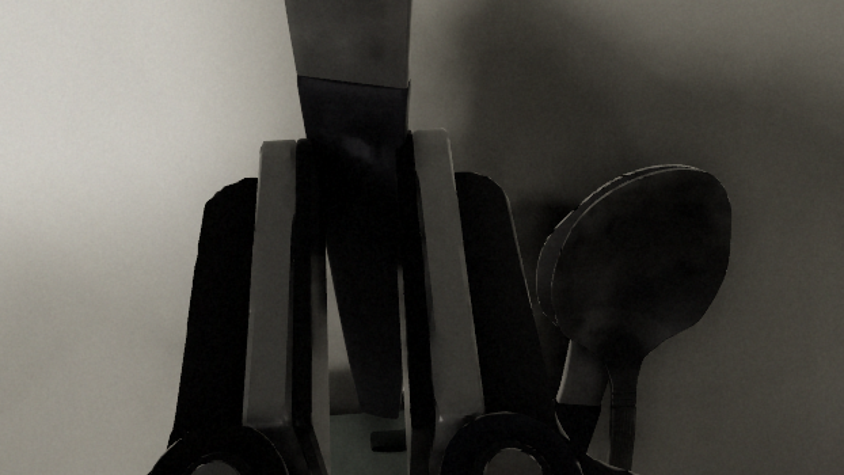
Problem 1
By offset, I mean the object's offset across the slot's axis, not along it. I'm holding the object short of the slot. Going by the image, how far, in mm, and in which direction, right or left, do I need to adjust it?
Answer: 3.2 mm, right
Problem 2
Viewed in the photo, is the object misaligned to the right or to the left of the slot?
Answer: Left
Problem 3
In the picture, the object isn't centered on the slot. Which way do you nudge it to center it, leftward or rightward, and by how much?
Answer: Rightward, 3.2 mm
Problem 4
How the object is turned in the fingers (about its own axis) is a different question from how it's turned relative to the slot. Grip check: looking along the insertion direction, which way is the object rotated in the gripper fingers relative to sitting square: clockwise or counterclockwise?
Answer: Clockwise
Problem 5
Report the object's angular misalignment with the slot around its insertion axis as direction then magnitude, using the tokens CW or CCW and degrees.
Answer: CW 16
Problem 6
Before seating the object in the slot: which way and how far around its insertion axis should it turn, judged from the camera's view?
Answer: counterclockwise 16°
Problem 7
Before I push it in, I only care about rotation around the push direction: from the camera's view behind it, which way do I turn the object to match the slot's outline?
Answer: Counterclockwise
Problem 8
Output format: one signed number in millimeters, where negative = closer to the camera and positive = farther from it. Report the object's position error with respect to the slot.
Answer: 6.9
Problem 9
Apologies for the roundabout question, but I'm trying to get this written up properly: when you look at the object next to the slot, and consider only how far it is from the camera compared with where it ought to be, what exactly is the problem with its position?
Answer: It's too far from the camera
